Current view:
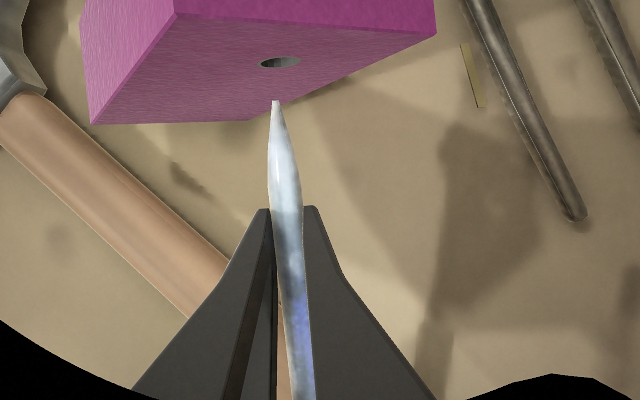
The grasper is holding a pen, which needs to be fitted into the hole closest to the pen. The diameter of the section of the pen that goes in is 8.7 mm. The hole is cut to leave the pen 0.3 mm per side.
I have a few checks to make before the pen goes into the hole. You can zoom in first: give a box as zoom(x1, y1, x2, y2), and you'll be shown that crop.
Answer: zoom(150, 0, 380, 230)
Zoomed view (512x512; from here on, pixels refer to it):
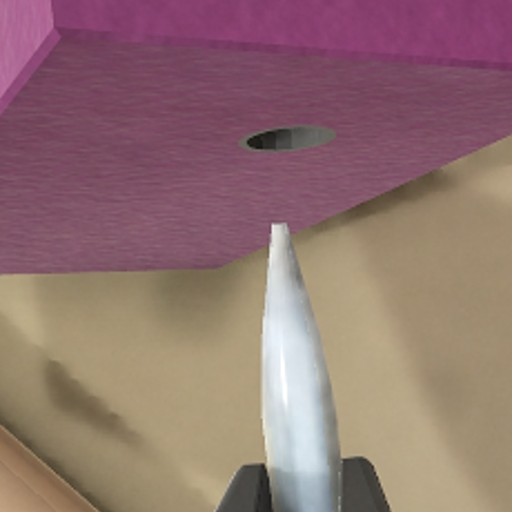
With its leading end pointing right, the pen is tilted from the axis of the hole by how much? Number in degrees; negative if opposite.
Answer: 1
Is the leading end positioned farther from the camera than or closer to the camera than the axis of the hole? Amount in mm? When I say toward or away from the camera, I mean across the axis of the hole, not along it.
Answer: Closer, 2.1 mm
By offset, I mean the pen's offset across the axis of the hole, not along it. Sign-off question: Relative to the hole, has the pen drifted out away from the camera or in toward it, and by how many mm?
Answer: In toward the camera, 2.1 mm
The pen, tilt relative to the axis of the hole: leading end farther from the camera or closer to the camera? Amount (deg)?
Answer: Closer, 16°
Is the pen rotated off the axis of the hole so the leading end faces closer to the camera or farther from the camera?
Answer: Closer
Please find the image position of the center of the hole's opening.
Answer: [287, 139]
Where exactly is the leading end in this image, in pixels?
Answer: [279, 223]
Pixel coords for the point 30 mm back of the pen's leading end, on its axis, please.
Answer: [306, 475]
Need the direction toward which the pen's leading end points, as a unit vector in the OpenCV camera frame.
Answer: [-0.08, -0.96, -0.28]
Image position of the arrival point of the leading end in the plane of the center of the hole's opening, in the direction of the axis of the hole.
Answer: [269, 136]
